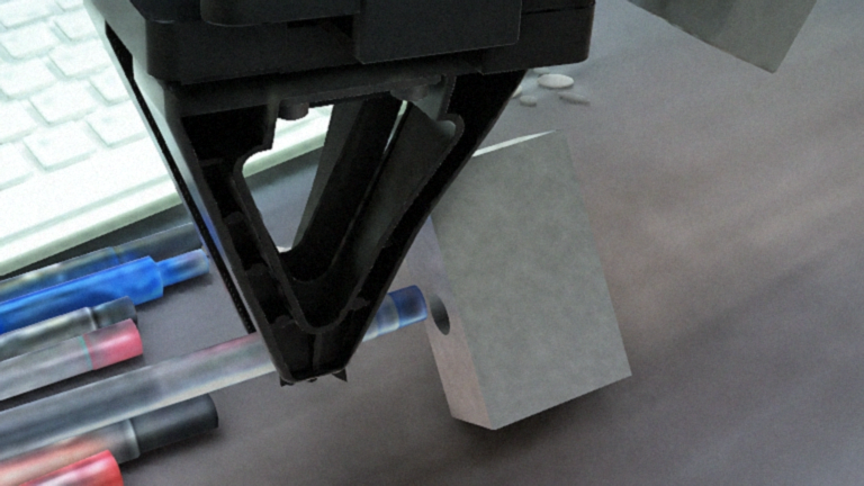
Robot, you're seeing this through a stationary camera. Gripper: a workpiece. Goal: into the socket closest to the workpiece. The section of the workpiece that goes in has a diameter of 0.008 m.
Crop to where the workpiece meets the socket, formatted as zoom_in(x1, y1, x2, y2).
zoom_in(340, 200, 480, 340)
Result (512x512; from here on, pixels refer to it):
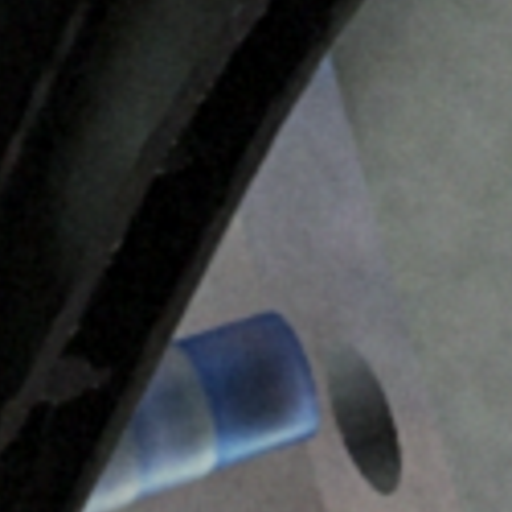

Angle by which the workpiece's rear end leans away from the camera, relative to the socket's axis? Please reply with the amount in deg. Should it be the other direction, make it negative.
-1

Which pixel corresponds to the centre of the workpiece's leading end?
(296, 372)

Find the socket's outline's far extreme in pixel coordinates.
(336, 425)

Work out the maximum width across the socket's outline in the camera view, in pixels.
164 px

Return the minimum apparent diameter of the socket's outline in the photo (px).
55 px

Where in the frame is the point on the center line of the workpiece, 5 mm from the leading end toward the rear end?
(216, 398)

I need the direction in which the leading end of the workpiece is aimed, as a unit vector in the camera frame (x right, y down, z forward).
[0.89, -0.27, 0.37]

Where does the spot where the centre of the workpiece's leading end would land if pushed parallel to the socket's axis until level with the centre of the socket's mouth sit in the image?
(344, 355)
